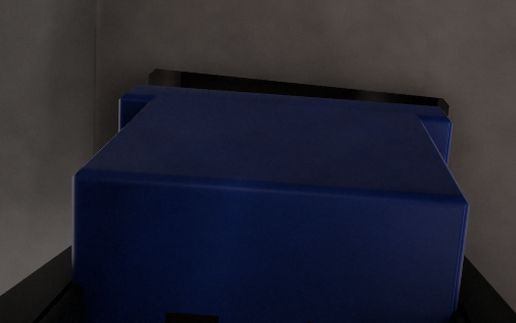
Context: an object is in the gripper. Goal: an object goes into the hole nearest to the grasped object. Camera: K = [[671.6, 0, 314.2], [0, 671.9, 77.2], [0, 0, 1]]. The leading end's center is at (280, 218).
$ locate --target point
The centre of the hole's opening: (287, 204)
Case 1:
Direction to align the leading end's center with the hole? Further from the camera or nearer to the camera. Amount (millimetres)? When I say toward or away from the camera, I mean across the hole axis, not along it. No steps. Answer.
Further, 0.9 mm
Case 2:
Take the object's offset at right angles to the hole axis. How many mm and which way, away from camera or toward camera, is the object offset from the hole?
0.9 mm toward the camera.
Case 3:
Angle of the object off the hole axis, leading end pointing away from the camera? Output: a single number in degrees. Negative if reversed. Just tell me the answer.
3
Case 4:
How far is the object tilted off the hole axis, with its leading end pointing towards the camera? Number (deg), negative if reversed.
-3
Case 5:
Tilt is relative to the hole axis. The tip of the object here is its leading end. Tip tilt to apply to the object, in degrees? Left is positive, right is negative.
-5°
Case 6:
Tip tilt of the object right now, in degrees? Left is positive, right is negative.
+5°
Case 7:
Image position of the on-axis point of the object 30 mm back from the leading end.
(268, 308)
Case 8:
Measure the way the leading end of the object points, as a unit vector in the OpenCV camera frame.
[0.00, -0.20, 0.98]
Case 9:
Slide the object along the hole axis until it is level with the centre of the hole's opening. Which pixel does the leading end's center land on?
(287, 200)
